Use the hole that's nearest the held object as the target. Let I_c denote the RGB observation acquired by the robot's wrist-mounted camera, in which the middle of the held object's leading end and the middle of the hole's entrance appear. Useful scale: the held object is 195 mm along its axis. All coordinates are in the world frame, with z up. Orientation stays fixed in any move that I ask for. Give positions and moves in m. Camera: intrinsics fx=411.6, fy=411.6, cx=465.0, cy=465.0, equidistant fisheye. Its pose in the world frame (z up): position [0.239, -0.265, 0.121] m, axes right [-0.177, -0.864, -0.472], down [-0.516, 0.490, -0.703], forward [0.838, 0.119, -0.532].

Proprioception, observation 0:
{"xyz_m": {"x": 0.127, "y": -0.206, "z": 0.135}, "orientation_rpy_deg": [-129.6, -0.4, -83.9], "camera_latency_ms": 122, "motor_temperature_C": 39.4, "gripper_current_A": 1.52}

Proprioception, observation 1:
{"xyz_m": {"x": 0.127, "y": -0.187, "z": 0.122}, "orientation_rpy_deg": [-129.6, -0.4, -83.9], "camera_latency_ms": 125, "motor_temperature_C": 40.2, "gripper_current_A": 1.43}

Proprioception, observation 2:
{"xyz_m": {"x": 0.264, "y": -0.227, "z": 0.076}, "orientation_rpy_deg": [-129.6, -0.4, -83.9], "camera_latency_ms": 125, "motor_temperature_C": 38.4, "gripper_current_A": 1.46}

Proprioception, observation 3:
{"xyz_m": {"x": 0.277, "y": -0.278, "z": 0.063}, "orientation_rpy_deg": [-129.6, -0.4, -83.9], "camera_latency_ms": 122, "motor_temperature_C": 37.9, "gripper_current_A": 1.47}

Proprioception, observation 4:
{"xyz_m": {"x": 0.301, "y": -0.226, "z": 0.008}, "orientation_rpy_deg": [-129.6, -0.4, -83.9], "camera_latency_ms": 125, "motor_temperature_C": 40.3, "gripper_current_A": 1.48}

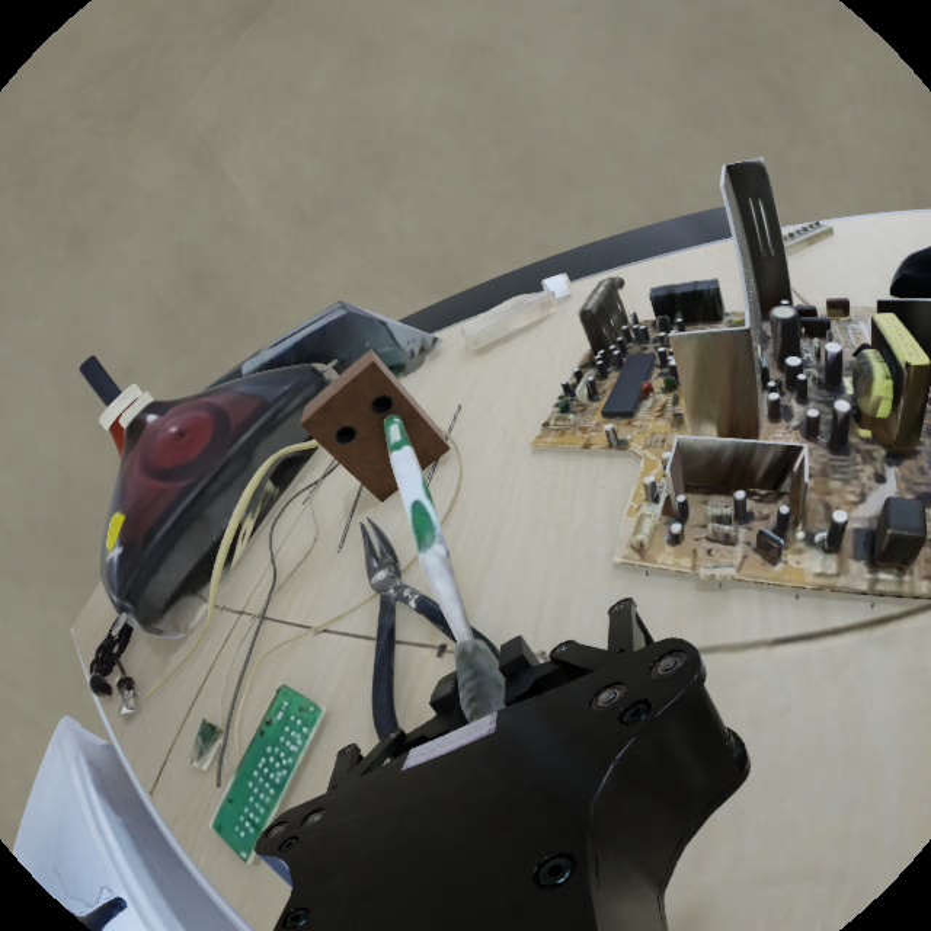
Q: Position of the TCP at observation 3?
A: {"x": 0.277, "y": -0.278, "z": 0.063}
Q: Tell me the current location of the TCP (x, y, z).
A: {"x": 0.301, "y": -0.226, "z": 0.008}
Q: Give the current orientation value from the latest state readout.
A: [-129.6, -0.4, -83.9]
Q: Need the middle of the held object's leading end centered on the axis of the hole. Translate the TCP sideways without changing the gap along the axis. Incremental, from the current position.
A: {"x": 0.000, "y": 0.001, "z": 0.009}
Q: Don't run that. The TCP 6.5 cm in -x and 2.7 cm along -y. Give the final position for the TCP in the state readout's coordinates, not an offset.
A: {"x": 0.236, "y": -0.253, "z": 0.008}
